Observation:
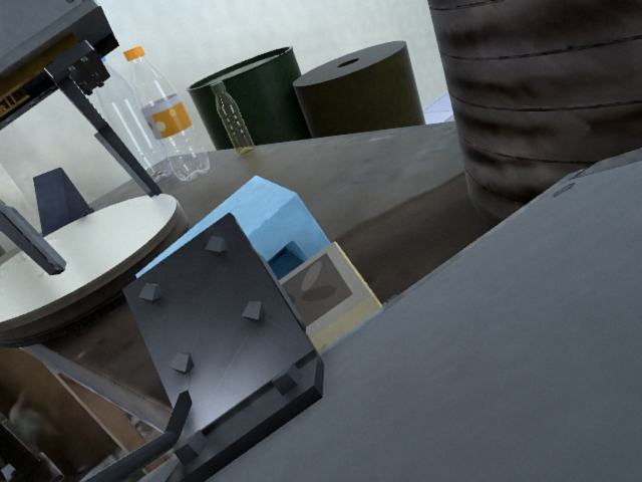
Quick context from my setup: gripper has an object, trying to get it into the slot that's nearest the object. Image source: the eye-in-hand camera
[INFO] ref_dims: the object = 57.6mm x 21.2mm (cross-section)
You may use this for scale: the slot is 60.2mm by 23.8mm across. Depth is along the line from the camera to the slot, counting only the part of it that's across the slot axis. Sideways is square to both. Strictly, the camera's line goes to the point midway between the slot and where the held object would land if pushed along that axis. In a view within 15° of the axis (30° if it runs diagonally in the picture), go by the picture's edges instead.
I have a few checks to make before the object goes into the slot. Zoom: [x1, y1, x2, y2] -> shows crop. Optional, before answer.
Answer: [220, 150, 450, 380]
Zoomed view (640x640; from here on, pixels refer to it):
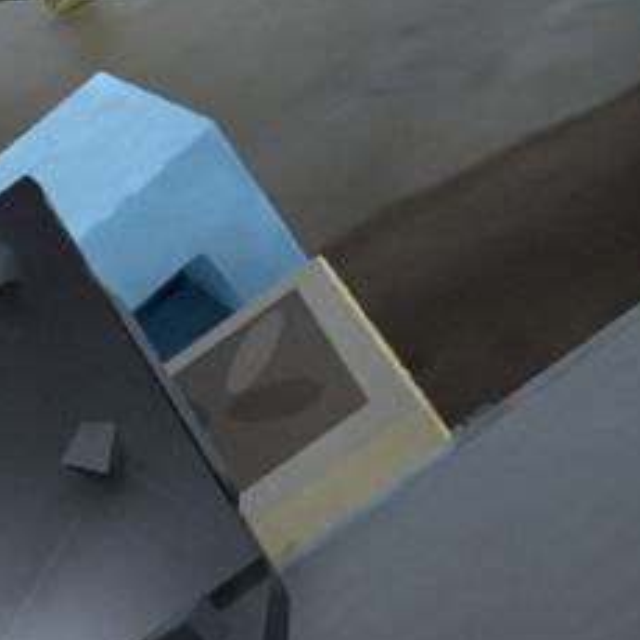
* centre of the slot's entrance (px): [120, 395]
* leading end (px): [220, 383]
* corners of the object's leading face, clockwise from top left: [58, 436], [318, 250], [375, 331], [126, 509]
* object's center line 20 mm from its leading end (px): [245, 440]
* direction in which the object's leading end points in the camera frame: [-0.26, -0.40, 0.88]
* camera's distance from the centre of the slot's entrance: 24.8 cm
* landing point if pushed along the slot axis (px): [178, 348]

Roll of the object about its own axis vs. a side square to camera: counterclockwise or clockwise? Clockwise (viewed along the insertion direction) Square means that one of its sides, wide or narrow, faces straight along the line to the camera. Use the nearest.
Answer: counterclockwise

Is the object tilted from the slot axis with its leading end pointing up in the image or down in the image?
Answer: up

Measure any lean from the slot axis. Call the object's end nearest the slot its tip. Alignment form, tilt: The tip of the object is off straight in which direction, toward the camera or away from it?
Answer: The tip is off straight by 4° away from the camera.

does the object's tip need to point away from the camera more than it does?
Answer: no

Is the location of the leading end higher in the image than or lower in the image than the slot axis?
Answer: higher

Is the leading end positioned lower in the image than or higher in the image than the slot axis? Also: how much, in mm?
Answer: 14.2 mm higher

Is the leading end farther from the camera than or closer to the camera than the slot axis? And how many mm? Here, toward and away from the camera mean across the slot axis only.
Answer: 2.5 mm farther

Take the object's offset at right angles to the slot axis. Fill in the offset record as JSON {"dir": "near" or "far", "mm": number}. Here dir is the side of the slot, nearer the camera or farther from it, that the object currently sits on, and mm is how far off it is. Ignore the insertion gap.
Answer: {"dir": "far", "mm": 2.5}
